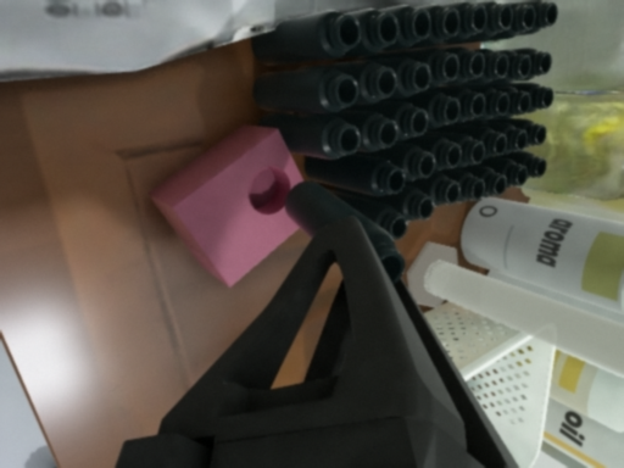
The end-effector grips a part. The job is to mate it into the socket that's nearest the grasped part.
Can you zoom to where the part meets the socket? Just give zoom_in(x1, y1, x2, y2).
zoom_in(220, 100, 370, 250)
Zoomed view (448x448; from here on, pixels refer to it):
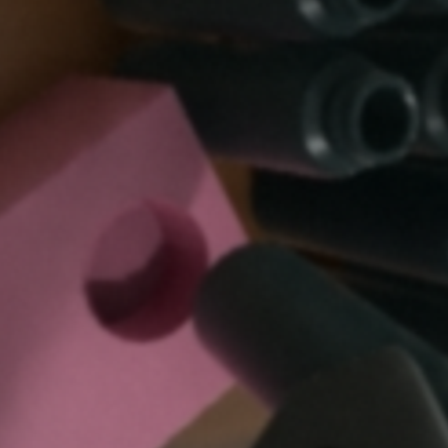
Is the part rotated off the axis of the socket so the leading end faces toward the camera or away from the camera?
Away
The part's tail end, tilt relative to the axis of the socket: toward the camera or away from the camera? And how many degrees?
8° toward
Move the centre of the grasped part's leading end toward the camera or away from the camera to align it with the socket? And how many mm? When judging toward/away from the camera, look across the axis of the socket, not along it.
0.0 mm
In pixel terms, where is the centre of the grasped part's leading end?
(252, 304)
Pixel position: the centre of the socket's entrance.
(148, 271)
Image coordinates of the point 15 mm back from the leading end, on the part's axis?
(298, 342)
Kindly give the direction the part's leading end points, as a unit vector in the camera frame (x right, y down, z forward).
[-0.40, -0.38, 0.83]
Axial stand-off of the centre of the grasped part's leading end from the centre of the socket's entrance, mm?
28.4 mm
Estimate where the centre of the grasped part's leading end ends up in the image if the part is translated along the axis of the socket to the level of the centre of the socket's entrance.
(147, 271)
